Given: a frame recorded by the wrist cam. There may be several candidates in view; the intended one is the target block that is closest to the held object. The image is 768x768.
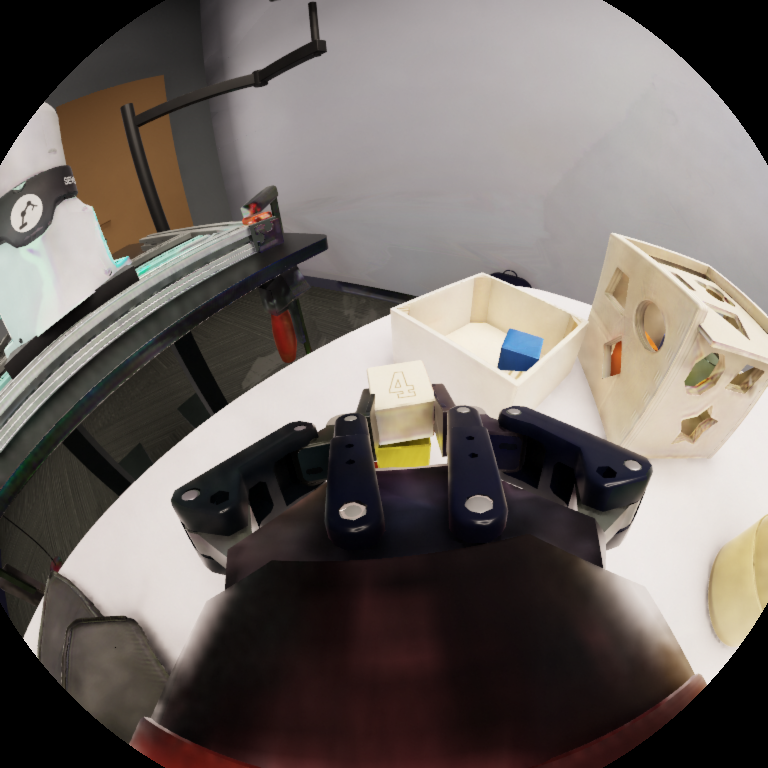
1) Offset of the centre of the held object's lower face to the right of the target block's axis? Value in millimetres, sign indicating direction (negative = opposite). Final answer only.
0.5
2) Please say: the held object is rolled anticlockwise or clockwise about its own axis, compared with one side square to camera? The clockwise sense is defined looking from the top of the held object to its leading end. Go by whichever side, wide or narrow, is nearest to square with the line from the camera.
Anticlockwise
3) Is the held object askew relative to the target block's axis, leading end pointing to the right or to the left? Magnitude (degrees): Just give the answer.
1° right
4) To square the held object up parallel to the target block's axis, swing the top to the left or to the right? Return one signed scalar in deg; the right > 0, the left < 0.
1
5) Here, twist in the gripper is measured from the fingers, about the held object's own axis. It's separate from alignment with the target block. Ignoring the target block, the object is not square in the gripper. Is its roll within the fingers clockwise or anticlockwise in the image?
Anticlockwise
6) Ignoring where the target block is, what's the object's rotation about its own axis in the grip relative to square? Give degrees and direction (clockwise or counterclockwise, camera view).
7° counterclockwise
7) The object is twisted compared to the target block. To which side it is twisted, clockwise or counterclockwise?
Counterclockwise
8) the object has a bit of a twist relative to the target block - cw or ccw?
ccw
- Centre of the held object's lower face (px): (402,420)
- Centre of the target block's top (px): (401,425)
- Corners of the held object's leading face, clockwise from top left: (372,404), (422,396), (434,437), (378,446)
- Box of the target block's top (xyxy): [374, 403, 431, 449]
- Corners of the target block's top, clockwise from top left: (374,407), (425,403), (431,445), (374,449)
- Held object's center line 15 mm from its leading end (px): (400,401)
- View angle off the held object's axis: 39°
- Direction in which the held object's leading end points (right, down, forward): [0.09, 0.72, 0.69]
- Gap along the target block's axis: 4.7 mm
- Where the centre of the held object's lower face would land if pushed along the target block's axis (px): (402,425)
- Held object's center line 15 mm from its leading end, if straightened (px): (401,401)
